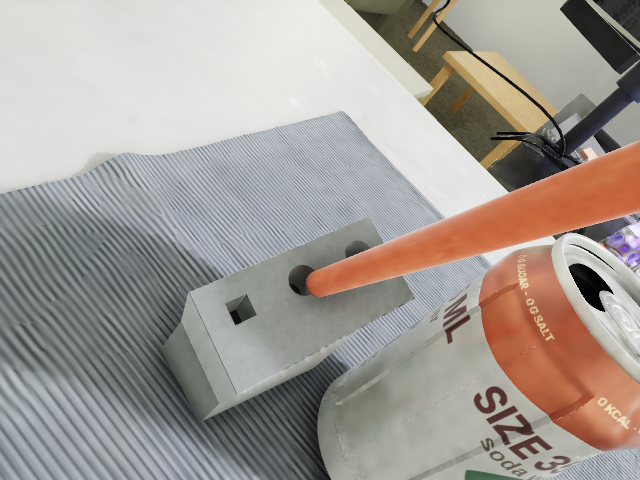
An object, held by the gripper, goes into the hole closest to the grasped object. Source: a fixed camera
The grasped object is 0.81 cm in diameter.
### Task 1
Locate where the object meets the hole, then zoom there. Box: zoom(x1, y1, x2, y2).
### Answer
zoom(270, 220, 370, 320)
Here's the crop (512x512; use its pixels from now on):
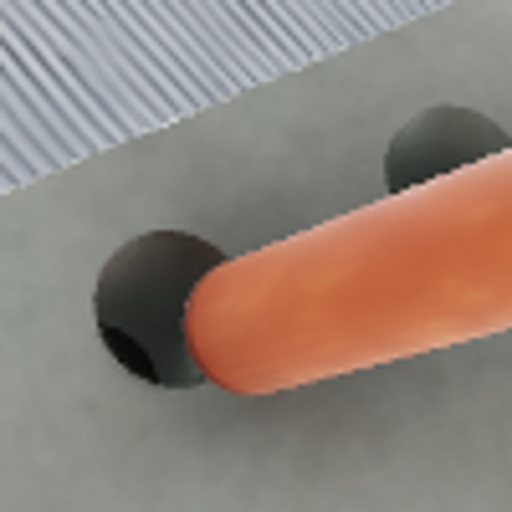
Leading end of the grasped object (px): x=243, y=329
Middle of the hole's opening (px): x=173, y=308
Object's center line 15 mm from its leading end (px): x=346, y=294
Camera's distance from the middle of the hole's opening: 14.9 cm
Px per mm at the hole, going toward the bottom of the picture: 15.9
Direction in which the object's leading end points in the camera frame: [-0.38, 0.21, 0.90]
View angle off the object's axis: 24 degrees
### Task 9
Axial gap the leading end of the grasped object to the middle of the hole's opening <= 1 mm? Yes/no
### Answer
Yes
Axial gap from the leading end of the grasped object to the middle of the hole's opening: 0.7 mm
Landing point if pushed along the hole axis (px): x=239, y=332
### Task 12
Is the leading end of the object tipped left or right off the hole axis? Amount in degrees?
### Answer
5 degrees left
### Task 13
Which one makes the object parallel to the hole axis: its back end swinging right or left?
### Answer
Left
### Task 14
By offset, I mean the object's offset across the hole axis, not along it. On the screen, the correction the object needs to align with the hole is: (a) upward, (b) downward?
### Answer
(a) upward
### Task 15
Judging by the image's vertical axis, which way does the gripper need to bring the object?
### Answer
Up
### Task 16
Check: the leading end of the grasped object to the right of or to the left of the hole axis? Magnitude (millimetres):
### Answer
4.2 mm right
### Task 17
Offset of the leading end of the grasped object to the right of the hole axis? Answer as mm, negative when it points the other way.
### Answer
4.2
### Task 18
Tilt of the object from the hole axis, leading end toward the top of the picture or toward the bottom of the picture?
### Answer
Up
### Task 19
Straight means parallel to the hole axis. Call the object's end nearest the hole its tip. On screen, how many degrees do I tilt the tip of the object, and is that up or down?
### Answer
8°, down
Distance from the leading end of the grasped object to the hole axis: 4.3 mm
